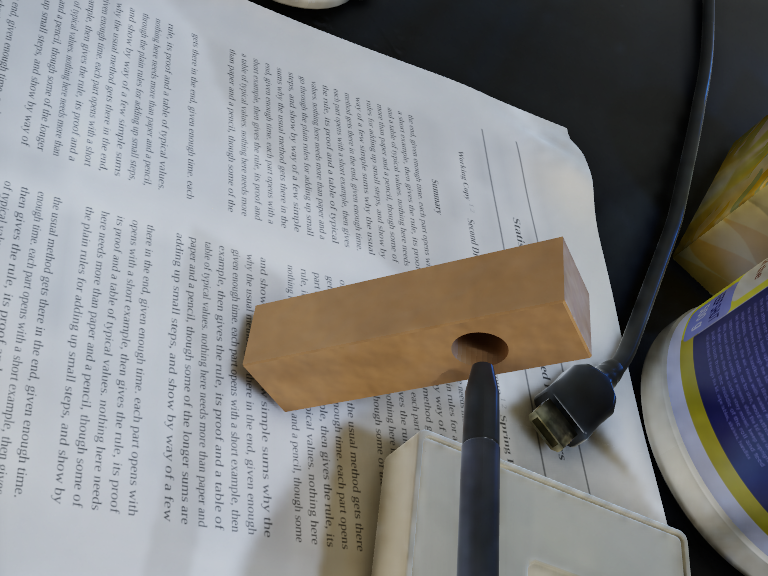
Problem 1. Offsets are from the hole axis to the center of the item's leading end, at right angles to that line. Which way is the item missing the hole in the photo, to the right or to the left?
It's missing it to the right.

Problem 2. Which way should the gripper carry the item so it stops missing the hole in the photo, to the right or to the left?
It should carry it to the left.

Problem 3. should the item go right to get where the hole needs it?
no

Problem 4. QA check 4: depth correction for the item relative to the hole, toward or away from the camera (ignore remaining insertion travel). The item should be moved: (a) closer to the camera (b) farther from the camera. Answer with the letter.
b

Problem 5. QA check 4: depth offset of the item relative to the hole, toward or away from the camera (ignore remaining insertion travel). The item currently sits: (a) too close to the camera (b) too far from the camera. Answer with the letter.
a

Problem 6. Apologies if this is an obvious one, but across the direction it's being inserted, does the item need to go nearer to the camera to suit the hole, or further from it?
further
